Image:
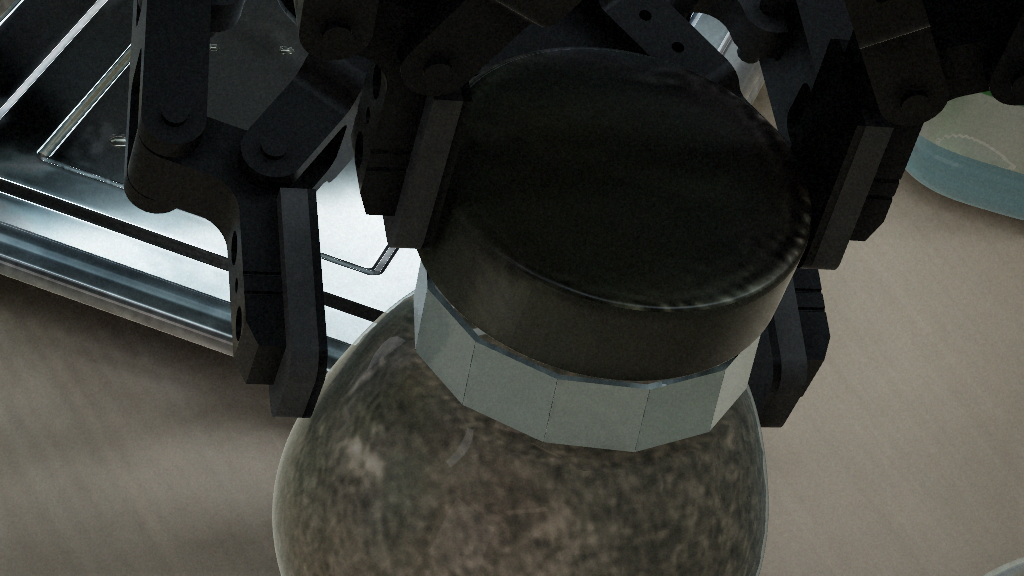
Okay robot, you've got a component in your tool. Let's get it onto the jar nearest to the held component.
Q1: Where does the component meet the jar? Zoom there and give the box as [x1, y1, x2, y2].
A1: [310, 0, 850, 540]
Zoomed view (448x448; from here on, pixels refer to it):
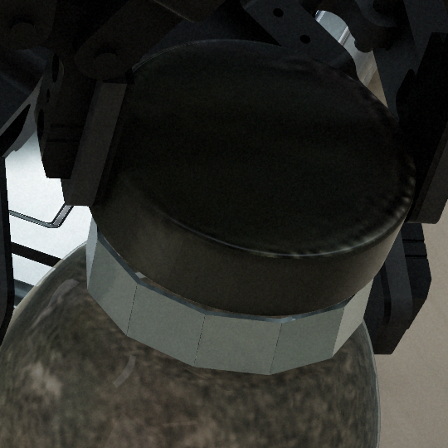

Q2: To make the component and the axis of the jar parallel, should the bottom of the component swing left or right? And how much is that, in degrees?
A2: 3.2° right

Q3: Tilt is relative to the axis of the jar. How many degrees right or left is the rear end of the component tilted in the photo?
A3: 3.2° right.

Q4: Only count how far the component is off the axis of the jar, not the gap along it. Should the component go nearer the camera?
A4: Yes

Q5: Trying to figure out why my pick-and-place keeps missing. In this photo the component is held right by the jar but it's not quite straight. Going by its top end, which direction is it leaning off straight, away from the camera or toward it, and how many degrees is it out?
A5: Toward the camera, 7.5°

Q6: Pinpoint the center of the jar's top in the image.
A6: [235, 231]

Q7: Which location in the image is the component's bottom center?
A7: [238, 201]

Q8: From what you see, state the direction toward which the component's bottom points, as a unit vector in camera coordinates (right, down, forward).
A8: [-0.21, 0.70, 0.68]

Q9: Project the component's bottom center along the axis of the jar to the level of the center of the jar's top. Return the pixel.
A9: [234, 219]

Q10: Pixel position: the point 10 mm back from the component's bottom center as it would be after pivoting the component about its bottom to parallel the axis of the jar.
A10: [247, 163]
